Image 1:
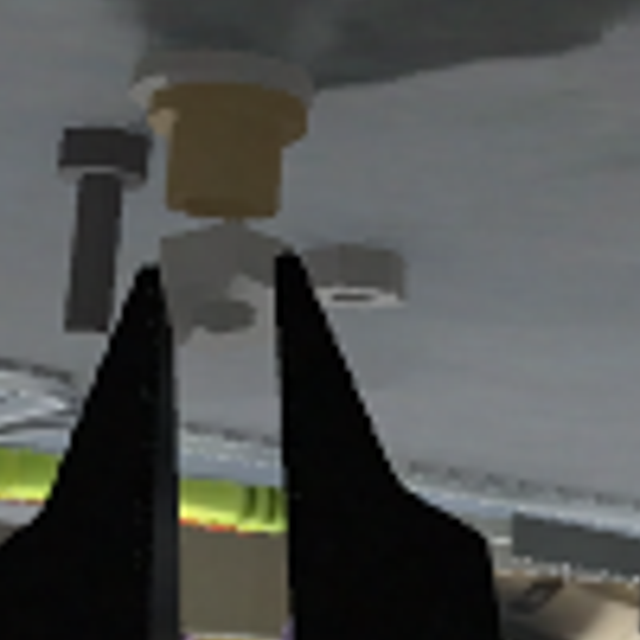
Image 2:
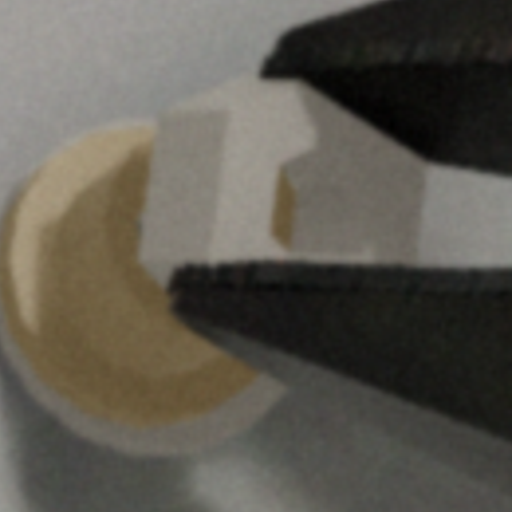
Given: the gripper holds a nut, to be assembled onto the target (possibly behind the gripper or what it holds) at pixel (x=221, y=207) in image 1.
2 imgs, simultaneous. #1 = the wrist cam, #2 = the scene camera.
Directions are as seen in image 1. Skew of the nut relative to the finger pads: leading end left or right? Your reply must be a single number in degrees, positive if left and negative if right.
0
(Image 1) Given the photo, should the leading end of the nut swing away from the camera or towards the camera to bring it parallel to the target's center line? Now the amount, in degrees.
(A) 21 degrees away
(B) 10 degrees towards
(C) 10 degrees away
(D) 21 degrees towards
D
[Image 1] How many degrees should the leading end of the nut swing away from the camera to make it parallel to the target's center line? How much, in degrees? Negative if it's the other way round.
-21
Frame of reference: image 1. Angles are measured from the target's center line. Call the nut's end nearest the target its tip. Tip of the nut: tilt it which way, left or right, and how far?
5° to the right
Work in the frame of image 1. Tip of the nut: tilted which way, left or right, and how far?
5° to the left
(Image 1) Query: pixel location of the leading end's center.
(221, 263)
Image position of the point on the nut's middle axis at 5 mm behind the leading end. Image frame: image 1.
(223, 316)
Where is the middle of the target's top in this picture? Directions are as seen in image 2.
(208, 230)
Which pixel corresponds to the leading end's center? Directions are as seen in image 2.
(248, 209)
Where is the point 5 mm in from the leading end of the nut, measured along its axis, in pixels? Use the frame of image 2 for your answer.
(321, 209)
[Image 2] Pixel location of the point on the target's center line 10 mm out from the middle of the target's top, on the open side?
(297, 168)
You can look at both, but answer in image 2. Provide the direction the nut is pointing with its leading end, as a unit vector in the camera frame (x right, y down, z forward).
[-0.58, 0.07, 0.81]
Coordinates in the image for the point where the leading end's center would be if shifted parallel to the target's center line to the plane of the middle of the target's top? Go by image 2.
(207, 237)
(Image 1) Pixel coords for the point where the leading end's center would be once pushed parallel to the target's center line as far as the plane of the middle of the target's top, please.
(225, 207)
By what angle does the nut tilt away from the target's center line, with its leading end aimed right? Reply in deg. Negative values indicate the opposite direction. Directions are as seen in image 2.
-16
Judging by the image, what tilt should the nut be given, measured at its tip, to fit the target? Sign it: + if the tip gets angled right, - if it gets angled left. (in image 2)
16°
